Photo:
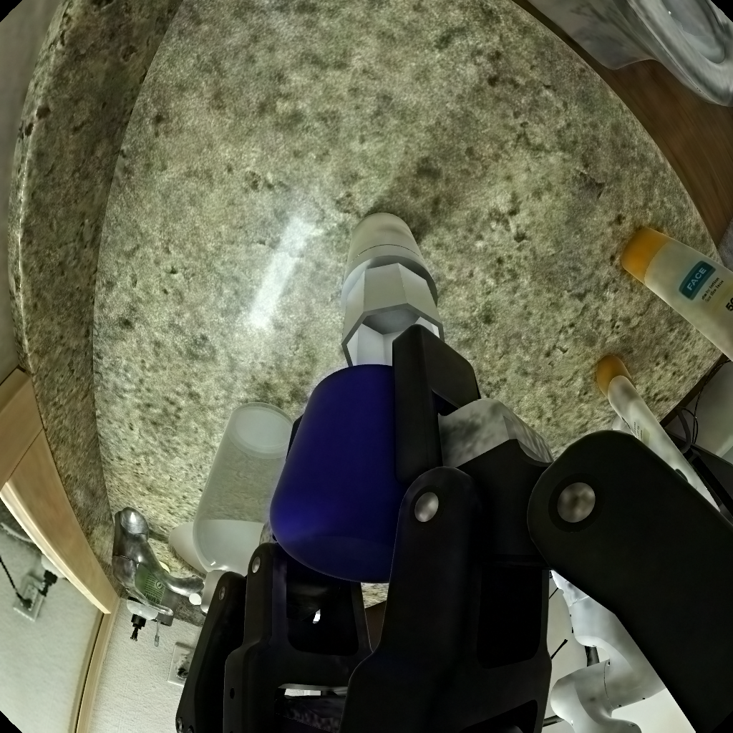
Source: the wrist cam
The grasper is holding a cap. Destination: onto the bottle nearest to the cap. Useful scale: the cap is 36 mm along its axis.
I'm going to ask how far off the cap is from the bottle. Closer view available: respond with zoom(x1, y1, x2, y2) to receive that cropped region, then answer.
zoom(90, 170, 520, 600)
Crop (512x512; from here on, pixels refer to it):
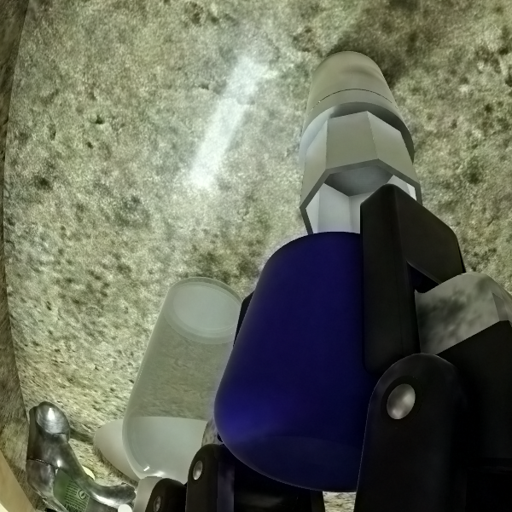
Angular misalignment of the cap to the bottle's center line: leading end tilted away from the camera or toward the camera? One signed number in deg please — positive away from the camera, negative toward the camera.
1
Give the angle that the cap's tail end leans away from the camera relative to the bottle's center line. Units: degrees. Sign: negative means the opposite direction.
-1
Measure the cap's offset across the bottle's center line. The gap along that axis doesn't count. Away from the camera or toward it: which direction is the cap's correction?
Toward the camera.
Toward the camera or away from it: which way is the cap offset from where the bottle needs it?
Away
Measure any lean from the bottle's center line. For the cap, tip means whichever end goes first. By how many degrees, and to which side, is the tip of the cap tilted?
8° to the right
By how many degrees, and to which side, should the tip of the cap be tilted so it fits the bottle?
8° to the left
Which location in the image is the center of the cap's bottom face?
[343, 302]
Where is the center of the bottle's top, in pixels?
[364, 216]
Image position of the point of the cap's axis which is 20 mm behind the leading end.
[330, 382]
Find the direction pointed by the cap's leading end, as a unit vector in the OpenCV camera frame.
[0.14, -0.58, 0.80]
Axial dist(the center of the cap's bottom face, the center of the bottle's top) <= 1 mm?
No
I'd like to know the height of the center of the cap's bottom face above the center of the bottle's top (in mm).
20.8
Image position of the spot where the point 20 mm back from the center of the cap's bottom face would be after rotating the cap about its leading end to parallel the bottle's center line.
[345, 384]
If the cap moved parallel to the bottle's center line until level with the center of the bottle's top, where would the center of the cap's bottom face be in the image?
[342, 241]
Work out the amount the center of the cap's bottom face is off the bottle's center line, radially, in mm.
9.0
